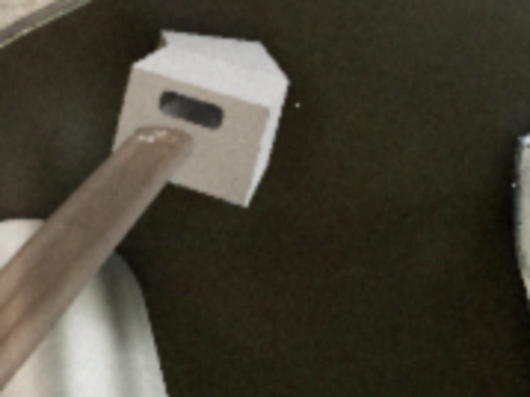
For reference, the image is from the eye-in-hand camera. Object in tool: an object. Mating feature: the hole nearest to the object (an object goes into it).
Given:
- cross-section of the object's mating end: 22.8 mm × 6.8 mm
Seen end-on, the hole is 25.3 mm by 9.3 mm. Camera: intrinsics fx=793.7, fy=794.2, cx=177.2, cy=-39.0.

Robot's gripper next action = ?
Turn the object 7.8° clockwise, as seen from its back end. Move the object 7.3 mm right and 9.2 mm up in the image. Then guide it straight in.

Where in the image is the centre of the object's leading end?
[170, 134]

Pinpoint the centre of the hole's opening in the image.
[190, 110]

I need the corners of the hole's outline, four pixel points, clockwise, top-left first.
[161, 88], [226, 108], [220, 132], [156, 111]

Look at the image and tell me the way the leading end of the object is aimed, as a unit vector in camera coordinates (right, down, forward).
[0.25, -0.07, 0.97]

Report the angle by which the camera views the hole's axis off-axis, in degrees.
19.3

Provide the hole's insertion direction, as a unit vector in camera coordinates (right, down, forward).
[0.26, -0.05, 0.96]

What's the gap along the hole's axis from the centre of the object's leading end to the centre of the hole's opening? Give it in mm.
Unclear at this size: about 0 to 19 mm. A closer look would help.

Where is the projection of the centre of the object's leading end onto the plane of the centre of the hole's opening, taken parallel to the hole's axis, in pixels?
[172, 133]
